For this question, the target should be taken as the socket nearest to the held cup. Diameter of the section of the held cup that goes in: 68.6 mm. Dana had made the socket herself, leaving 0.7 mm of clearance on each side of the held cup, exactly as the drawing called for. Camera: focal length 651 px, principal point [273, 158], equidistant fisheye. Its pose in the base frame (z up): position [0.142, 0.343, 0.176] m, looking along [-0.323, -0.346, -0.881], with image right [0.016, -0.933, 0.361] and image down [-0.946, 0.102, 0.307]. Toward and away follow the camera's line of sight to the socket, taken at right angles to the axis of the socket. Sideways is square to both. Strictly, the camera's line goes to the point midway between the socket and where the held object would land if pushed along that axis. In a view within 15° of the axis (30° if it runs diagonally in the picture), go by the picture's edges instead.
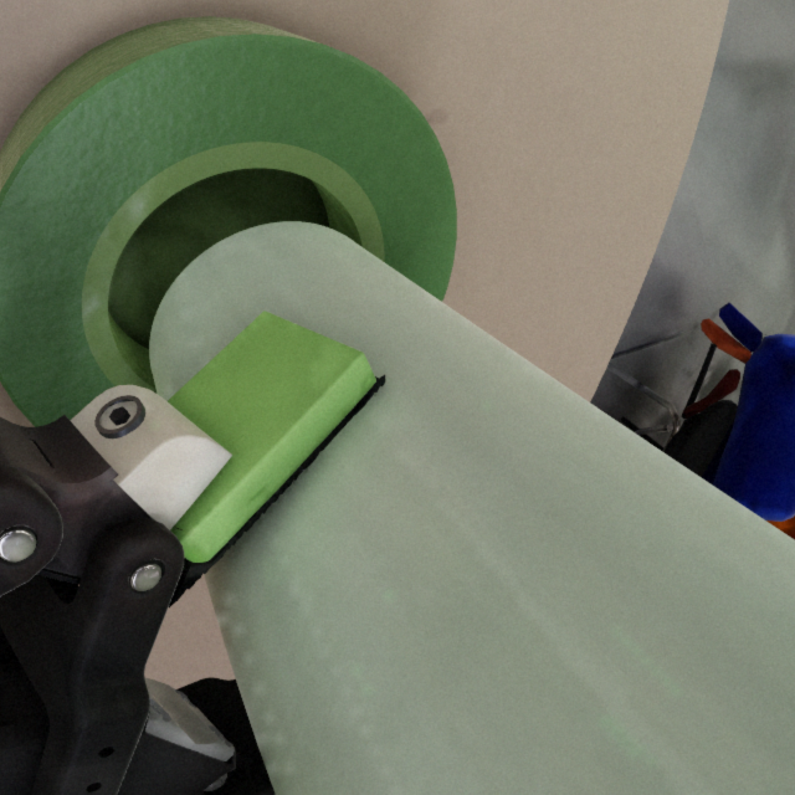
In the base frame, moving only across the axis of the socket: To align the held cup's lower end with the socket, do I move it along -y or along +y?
+y
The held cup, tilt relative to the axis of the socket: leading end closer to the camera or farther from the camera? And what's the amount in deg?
farther, 1°
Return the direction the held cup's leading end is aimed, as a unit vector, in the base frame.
[-0.01, -0.01, -1.00]
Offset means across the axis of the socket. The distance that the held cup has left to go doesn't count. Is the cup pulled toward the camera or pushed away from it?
pushed
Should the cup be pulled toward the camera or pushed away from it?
pulled
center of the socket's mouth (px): [243, 296]
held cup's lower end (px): [269, 331]
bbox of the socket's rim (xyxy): [108, 168, 364, 403]
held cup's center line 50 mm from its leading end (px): [353, 452]
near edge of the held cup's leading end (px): [210, 243]
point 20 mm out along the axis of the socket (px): [271, 338]
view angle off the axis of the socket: 36°
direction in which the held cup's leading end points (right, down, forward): [-0.35, -0.30, 0.89]
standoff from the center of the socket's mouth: 1.7 mm
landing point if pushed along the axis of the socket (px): [267, 328]
